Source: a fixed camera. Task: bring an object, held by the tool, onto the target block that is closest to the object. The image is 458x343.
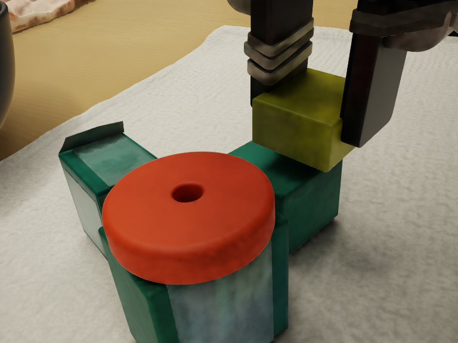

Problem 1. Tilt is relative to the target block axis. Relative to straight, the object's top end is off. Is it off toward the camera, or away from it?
toward

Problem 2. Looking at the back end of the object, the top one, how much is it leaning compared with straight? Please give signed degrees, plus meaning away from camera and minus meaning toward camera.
-2°

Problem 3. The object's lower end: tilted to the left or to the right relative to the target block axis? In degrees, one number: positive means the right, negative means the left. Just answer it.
-3

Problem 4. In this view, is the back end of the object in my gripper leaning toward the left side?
No

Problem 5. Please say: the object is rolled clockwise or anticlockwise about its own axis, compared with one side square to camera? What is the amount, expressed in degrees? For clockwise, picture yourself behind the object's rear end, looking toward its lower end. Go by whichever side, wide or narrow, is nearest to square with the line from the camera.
29 degrees clockwise

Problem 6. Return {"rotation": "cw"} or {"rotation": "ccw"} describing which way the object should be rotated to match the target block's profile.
{"rotation": "cw"}

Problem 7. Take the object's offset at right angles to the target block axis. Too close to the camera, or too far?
Too close.

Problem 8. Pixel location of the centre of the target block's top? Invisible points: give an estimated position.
[276, 158]

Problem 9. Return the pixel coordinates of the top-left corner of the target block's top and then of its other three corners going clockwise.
[209, 161], [273, 127], [344, 154], [281, 198]

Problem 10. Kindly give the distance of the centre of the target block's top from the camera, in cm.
14.0 cm

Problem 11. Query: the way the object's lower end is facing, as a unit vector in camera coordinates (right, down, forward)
[0.03, 0.81, 0.58]

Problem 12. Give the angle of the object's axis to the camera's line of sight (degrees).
59

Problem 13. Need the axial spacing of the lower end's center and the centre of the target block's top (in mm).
9

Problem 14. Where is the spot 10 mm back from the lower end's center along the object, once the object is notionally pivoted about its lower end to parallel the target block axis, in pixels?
[315, 107]

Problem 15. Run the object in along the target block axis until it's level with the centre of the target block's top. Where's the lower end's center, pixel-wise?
[313, 160]
